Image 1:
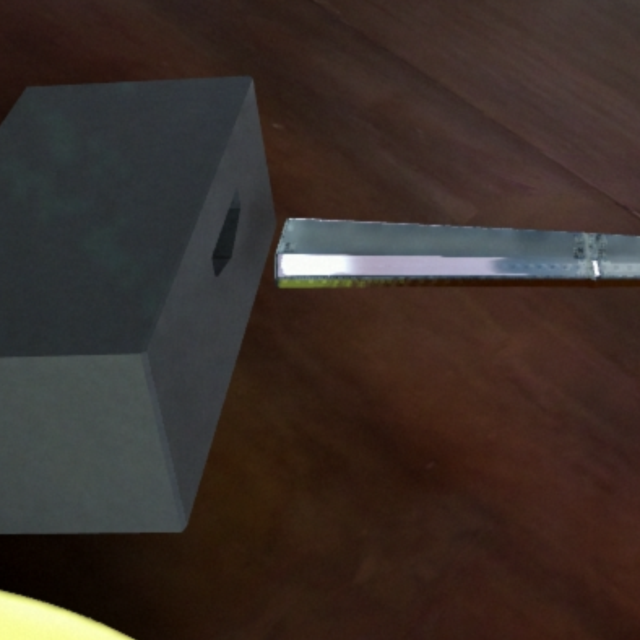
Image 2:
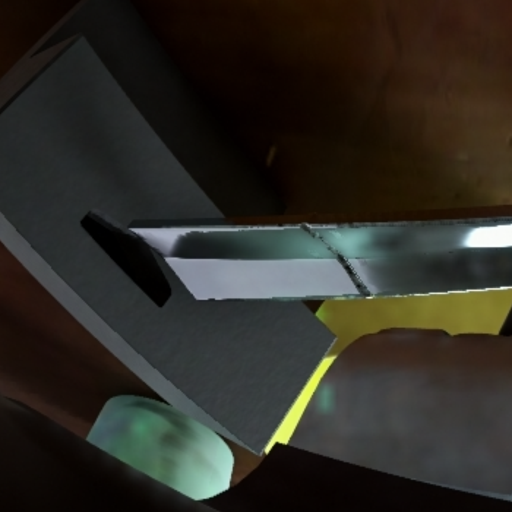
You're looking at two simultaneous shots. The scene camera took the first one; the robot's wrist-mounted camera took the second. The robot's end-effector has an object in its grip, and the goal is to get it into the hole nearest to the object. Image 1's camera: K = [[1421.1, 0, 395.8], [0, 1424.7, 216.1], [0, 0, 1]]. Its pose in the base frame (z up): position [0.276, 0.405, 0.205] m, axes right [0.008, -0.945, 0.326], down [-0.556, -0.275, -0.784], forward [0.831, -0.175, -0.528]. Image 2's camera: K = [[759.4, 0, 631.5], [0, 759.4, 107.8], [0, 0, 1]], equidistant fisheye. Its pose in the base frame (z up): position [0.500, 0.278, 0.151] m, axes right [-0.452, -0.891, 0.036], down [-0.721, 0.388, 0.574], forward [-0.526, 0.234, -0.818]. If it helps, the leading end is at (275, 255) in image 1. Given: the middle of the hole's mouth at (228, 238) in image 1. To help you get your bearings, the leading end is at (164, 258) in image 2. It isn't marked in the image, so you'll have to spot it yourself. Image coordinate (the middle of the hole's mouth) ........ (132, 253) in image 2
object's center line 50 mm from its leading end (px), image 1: (590, 259)
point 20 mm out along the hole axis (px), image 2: (177, 265)
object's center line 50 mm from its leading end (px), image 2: (341, 255)
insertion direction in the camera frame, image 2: [-0.86, 0.06, 0.51]
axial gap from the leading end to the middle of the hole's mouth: 7.8 mm
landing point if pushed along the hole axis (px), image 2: (147, 254)
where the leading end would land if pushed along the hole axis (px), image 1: (227, 257)
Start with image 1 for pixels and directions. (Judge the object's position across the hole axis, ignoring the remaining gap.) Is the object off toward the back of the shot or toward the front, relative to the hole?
Toward the front
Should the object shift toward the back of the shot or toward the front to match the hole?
Toward the back
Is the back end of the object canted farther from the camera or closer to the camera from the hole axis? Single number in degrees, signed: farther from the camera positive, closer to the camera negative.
5
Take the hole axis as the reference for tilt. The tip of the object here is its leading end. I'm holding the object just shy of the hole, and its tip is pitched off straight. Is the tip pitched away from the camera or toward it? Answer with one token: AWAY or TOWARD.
TOWARD
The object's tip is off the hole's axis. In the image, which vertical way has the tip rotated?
Up
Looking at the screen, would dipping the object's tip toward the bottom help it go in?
Yes
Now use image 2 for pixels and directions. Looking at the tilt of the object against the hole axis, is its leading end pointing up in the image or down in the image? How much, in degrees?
down, 6 degrees
